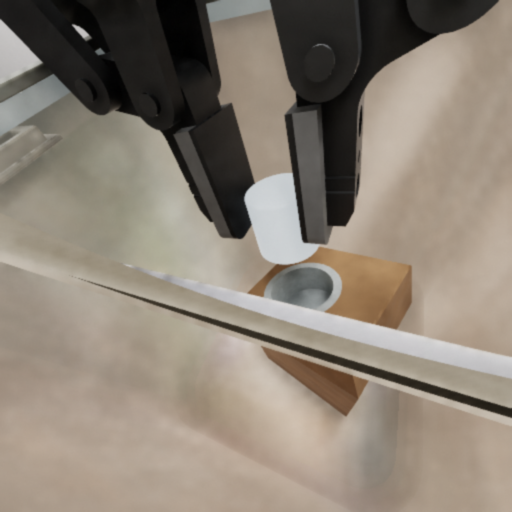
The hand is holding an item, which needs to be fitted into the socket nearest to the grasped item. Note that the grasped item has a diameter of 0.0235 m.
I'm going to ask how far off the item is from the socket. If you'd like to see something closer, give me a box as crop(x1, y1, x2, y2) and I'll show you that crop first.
crop(200, 180, 400, 380)
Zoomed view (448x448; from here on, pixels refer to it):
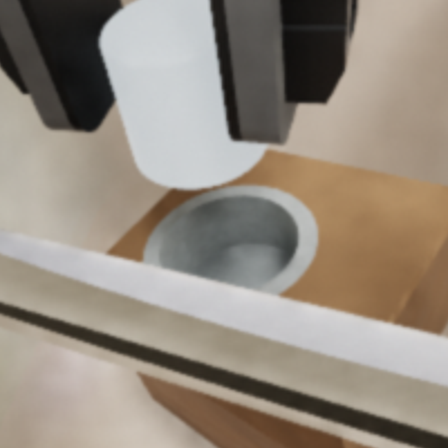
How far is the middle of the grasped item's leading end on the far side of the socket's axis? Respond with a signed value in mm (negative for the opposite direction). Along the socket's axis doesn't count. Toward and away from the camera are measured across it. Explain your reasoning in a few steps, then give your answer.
Leading end at (199, 142), socket at (226, 242)
Gap along the axis ≈ 22.3 mm
Pushed straight in, it lands at (229, 234)
Its miss has a component of 6.7 px further from the camera
Scale that way ≈ 3.51 px/mm
Offset = 6.7 / 3.51 = 1.9 mm
Answer: 1.9
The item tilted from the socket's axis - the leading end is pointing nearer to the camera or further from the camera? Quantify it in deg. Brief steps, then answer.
Leading end at (199, 142)
20 mm back along its center line: (179, 42)
If it were straight, that would be at (166, 39)
The difference has a component of 5.6 px nearer to the camera
At about 2.47 px/mm, that's 5.6 / 2.47 = 2.3 mm
Its rear end leans asin(2.3 / 20) = 7° that way, so its leading end points further from the camera
Answer: 7° further
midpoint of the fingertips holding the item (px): (169, 63)
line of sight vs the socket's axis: 47°
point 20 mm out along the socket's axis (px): (199, 160)
